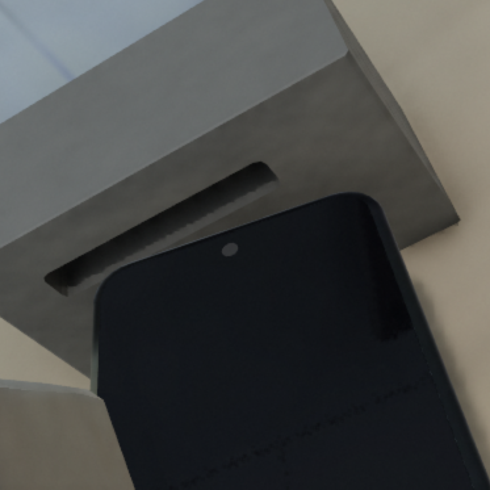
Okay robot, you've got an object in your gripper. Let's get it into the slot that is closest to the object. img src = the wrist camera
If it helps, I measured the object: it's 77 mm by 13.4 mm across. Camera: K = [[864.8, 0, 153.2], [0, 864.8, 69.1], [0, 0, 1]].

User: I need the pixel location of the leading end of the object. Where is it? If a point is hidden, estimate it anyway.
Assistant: (235, 243)
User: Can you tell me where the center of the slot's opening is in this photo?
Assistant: (159, 232)
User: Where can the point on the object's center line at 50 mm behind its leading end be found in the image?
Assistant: (261, 406)
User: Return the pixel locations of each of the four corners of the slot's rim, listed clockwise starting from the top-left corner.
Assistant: (39, 277), (261, 158), (284, 184), (67, 298)
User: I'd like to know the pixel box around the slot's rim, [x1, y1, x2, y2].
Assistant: [39, 158, 284, 298]
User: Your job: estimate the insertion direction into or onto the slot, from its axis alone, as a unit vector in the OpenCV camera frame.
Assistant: [-0.13, -0.62, 0.77]
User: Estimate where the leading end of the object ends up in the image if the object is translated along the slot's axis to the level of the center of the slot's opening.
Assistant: (218, 177)
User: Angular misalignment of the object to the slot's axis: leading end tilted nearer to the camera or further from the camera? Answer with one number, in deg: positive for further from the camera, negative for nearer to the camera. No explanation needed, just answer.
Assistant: 8
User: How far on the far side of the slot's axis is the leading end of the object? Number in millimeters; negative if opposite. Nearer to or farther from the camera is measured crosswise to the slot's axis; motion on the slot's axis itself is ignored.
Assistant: -17.8
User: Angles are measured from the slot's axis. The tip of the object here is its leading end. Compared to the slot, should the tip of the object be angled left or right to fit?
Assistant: Left.
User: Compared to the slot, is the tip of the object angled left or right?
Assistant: Right.
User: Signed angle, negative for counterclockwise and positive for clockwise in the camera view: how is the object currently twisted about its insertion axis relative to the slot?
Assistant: 11°
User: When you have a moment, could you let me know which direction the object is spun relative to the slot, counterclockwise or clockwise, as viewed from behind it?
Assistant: Clockwise
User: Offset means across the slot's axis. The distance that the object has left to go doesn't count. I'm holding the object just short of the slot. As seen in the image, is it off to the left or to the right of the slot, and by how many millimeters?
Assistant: To the right, 20.1 mm
